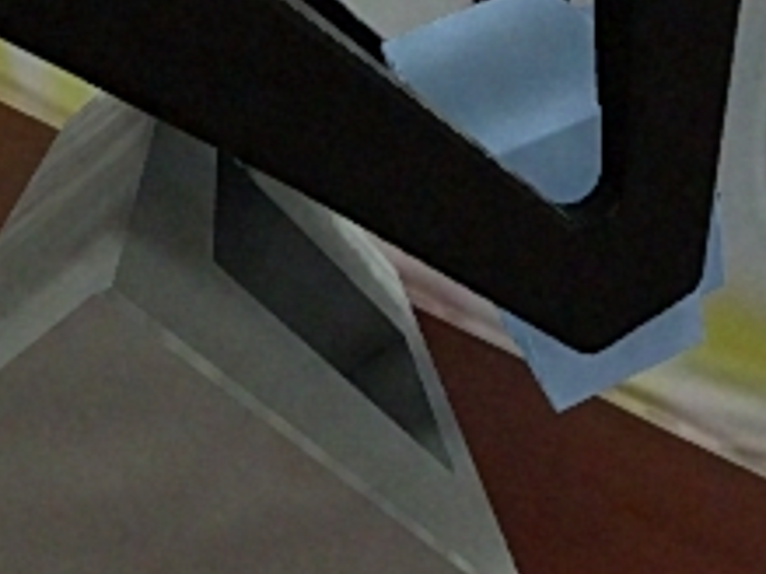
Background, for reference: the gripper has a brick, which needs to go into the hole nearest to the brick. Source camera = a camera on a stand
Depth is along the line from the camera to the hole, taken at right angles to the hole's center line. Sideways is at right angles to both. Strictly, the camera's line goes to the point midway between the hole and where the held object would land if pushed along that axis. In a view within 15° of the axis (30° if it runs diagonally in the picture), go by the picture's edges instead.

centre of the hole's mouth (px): (335, 307)
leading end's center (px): (469, 232)
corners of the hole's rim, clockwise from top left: (217, 143), (404, 334), (457, 478), (212, 261)
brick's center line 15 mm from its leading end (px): (590, 178)
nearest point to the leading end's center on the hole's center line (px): (455, 214)
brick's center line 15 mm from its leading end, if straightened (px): (578, 148)
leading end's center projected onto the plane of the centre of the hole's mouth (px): (352, 323)
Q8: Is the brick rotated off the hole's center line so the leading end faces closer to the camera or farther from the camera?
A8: closer
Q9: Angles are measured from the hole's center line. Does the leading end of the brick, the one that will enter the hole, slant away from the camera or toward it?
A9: toward
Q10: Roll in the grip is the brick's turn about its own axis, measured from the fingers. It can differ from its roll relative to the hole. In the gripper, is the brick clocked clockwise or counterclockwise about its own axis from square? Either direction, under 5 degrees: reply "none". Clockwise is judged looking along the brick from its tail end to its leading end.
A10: counterclockwise
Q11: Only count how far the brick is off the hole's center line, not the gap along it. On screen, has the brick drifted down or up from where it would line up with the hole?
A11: Down
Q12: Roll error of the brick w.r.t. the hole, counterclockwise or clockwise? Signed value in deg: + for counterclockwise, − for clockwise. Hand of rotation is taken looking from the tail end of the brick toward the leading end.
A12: 8
